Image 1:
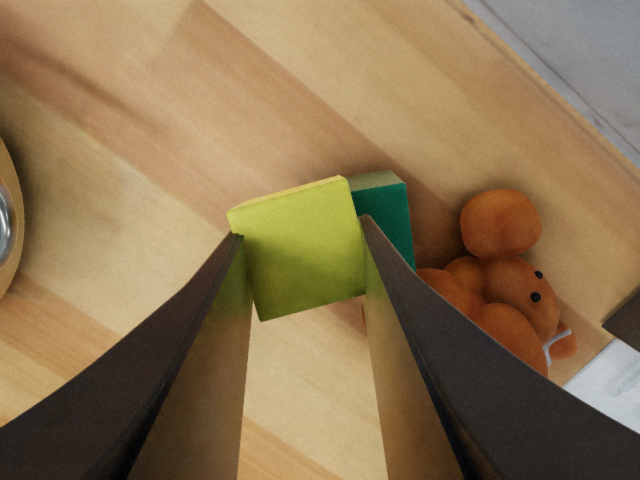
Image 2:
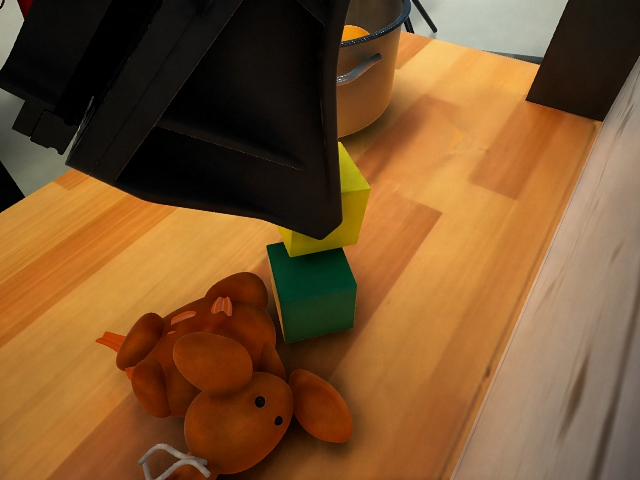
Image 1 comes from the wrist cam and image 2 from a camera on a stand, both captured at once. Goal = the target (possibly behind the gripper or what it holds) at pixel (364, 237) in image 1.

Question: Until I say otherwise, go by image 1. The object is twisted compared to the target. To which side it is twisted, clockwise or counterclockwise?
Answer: Counterclockwise

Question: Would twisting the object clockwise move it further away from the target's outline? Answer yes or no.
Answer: No

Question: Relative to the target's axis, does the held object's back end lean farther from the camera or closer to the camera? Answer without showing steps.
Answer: Closer

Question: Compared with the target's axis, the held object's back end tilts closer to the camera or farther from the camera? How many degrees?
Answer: 7° closer

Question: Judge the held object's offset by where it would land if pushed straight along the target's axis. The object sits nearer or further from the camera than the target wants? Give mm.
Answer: Nearer, 5 mm.

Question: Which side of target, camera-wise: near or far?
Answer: Near.

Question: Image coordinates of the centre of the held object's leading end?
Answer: [305, 233]

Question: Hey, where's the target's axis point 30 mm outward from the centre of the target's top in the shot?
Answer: [376, 271]

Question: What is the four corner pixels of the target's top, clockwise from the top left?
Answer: [308, 198], [406, 182], [417, 274], [324, 289]

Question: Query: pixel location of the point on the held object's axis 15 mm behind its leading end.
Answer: [303, 242]

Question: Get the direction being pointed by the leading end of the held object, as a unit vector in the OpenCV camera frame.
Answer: [0.00, -0.16, 0.99]

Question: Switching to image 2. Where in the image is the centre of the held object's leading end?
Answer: [311, 225]

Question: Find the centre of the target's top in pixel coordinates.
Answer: [309, 264]

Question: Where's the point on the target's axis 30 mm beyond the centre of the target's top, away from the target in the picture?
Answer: [307, 207]

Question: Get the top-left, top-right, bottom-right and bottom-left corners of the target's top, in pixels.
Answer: [265, 244], [336, 230], [358, 286], [279, 303]

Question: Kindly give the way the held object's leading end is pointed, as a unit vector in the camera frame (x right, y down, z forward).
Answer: [-0.11, 0.68, 0.72]

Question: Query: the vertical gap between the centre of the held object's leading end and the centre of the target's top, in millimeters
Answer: 3

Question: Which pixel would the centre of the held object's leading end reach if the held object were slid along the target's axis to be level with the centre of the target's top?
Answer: [311, 230]

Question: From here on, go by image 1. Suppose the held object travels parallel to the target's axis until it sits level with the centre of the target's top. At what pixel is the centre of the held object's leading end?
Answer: [305, 231]

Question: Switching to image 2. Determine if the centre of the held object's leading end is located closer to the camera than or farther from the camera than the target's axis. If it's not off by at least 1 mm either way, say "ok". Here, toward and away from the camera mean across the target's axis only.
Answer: Farther

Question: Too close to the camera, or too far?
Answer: Too far.
